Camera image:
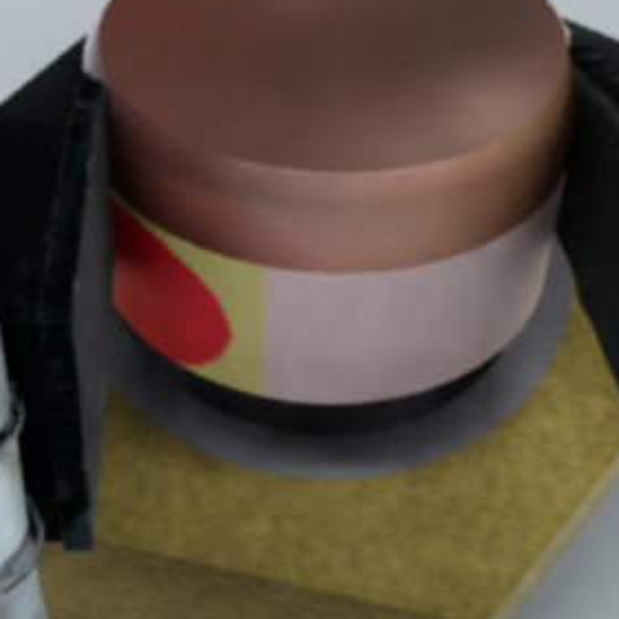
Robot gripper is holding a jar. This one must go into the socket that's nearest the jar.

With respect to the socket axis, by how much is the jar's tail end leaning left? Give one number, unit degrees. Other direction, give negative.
+3

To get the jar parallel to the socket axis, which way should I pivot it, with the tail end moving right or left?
right

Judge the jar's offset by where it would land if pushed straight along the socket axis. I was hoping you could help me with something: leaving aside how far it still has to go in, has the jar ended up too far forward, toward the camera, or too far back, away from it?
forward

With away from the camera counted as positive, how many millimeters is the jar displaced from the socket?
-5.6 mm

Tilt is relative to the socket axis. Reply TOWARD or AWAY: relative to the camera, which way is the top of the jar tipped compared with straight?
AWAY

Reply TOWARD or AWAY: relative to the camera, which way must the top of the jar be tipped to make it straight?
TOWARD

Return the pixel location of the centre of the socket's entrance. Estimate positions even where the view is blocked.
(312, 242)

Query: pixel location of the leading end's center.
(316, 245)

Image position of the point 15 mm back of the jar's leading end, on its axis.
(322, 130)

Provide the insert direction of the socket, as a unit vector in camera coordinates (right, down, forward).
[0.02, 0.62, 0.79]

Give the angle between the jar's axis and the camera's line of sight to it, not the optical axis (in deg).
48

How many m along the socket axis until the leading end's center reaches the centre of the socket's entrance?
0.0075 m

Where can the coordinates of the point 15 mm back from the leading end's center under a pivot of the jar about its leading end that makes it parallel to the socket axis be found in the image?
(328, 154)

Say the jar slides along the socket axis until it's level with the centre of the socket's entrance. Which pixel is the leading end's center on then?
(311, 285)
